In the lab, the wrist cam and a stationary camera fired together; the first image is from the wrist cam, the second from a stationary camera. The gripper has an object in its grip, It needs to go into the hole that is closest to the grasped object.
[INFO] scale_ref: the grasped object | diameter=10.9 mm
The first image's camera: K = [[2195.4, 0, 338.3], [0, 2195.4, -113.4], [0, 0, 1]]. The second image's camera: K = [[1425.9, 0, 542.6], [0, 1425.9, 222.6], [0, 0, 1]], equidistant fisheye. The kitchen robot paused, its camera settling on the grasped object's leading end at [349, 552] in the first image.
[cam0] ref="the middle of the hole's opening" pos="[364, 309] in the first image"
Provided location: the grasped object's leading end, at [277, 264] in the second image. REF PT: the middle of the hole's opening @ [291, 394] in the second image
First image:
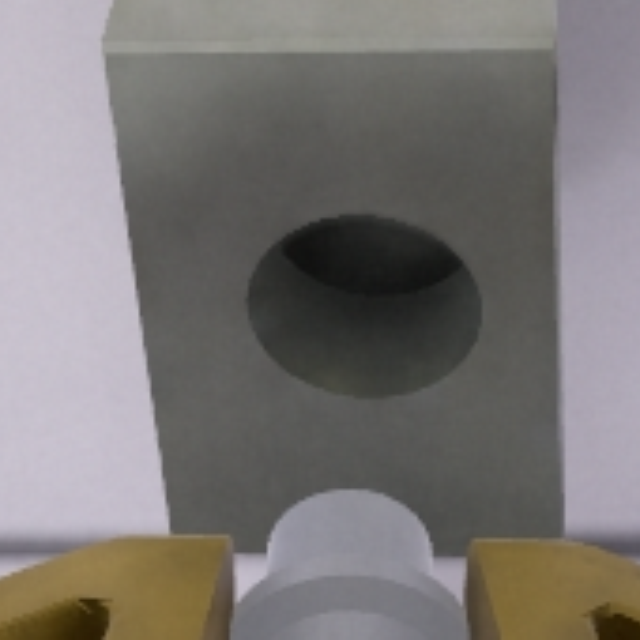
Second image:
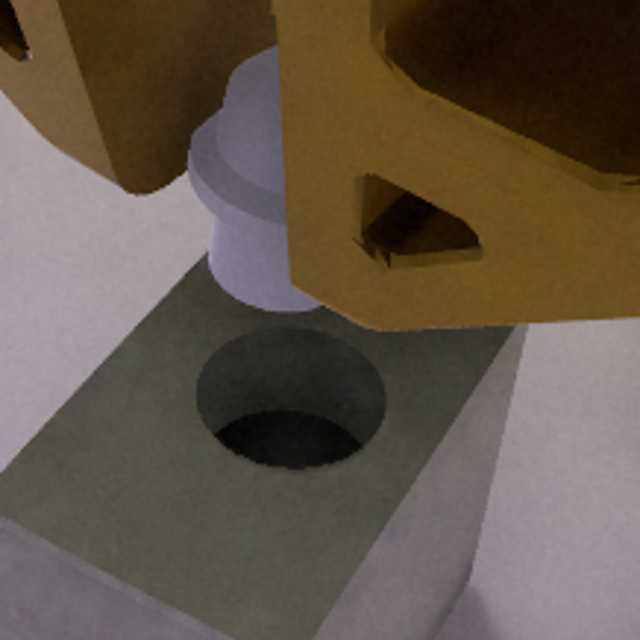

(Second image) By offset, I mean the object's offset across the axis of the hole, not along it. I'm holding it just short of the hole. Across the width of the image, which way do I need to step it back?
To the right.

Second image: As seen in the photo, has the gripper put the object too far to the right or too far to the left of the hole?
It has put it too far to the left.

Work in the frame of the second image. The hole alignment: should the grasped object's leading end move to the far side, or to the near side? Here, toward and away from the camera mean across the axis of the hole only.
far side

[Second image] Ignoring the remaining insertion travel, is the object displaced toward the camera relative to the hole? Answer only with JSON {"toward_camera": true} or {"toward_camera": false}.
{"toward_camera": true}

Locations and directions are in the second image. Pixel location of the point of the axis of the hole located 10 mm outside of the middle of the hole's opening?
[300, 274]

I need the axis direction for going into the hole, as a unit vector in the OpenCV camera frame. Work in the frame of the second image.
[-0.17, 0.76, 0.63]

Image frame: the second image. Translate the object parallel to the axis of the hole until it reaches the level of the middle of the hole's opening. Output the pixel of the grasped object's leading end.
[267, 426]

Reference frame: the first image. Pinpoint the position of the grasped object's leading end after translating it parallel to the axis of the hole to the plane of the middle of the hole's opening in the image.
[369, 355]
